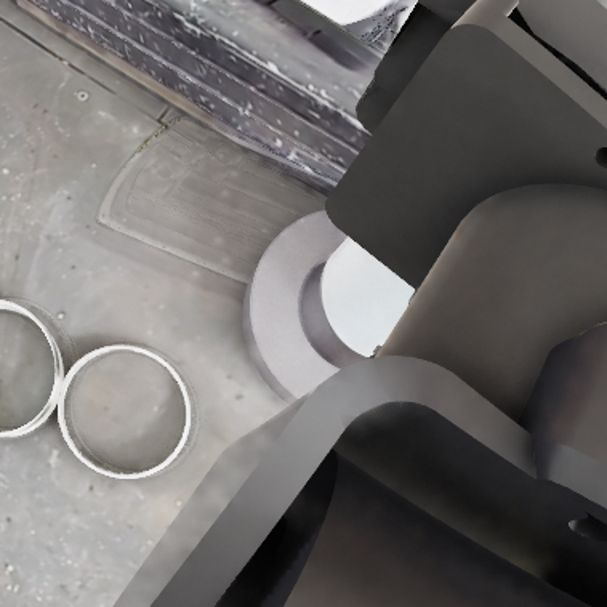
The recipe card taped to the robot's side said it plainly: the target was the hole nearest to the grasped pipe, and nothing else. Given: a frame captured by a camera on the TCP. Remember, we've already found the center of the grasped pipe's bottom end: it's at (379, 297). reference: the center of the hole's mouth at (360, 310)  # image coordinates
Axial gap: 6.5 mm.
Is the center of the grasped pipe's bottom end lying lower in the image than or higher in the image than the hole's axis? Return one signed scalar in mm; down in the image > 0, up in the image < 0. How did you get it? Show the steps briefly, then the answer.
Leading end at (379, 297), hole at (360, 310)
Gap along the axis ≈ 6.5 mm
Pushed straight in, it lands at (375, 300)
Its miss has a component of 11.7 px up in the image
Scale that way ≈ 1.63 px/mm
Offset = 11.7 / 1.63 = 7.2 mm
Answer: -7.2
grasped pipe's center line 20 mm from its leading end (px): (392, 287)
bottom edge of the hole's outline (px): (358, 373)
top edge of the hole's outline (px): (362, 249)
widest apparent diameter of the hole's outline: 128 px
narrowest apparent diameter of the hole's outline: 116 px
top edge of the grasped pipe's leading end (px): (380, 239)
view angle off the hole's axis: 23°
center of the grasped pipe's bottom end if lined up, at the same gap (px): (363, 307)
